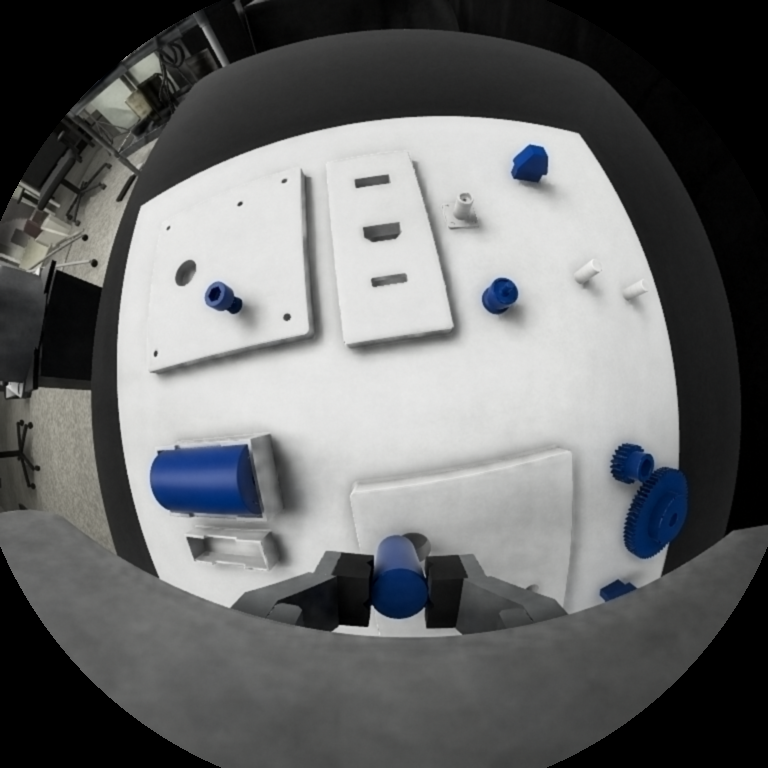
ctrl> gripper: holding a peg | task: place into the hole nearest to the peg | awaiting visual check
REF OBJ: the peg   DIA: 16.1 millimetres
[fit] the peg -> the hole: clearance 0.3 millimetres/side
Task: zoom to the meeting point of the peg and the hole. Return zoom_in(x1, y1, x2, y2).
zoom_in(310, 470, 520, 680)
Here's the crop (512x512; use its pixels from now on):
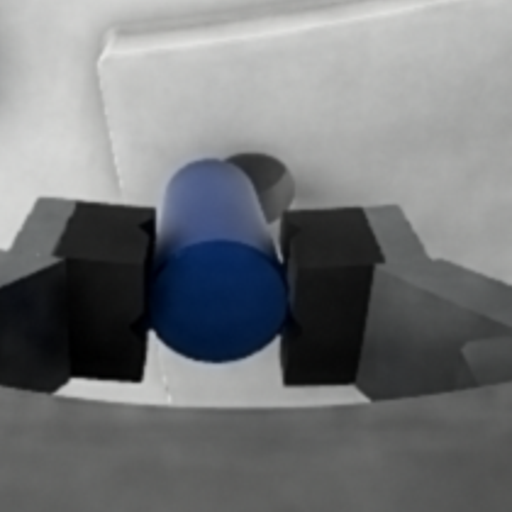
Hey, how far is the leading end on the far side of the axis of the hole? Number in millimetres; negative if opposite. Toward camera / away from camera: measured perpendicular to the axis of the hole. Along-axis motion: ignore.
-1.8
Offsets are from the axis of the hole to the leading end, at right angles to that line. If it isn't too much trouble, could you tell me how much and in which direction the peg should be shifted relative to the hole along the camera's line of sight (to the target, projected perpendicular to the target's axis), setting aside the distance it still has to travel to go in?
1.8 mm away from the camera
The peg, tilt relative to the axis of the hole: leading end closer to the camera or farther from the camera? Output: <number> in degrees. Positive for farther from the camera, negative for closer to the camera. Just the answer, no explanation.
16
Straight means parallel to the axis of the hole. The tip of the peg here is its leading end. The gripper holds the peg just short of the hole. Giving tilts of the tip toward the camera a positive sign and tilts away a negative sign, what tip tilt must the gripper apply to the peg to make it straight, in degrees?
+16°
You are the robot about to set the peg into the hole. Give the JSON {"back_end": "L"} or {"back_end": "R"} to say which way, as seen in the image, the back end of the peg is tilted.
{"back_end": "R"}
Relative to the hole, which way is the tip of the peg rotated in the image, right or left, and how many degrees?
Left, 2 degrees
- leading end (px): x=209, y=200
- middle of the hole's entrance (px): x=249, y=192
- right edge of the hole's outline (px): x=295, y=189
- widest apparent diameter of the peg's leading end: 92 px
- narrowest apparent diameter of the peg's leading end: 83 px
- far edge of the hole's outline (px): x=250, y=229
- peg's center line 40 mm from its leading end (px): x=216, y=278
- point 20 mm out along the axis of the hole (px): x=254, y=250
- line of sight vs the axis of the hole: 30°
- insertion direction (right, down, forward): [0.05, 0.06, 1.00]
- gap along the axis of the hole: 5.8 mm
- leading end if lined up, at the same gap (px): x=251, y=207
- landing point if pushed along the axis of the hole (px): x=210, y=185
